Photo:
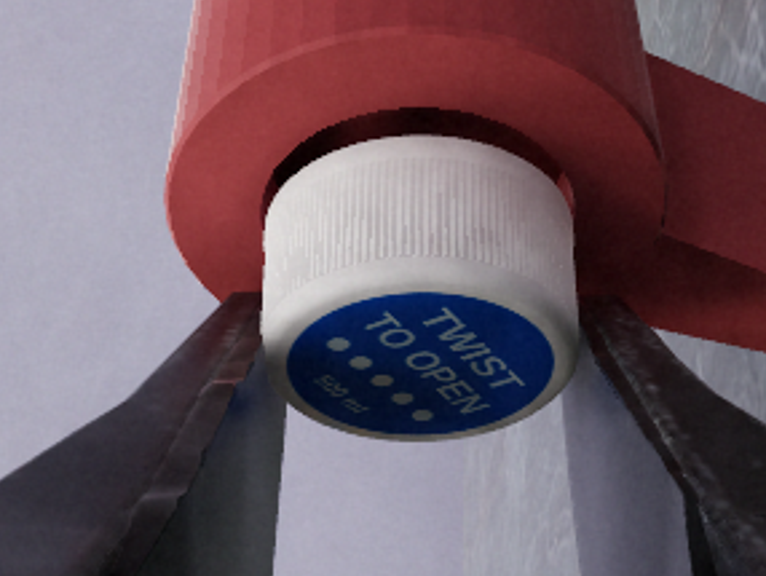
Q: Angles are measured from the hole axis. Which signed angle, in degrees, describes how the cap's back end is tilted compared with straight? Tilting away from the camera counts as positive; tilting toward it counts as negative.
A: +4°

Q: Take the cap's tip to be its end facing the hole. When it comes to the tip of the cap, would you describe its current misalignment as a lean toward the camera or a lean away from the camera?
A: Toward

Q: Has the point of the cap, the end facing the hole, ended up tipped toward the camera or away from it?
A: Toward the camera
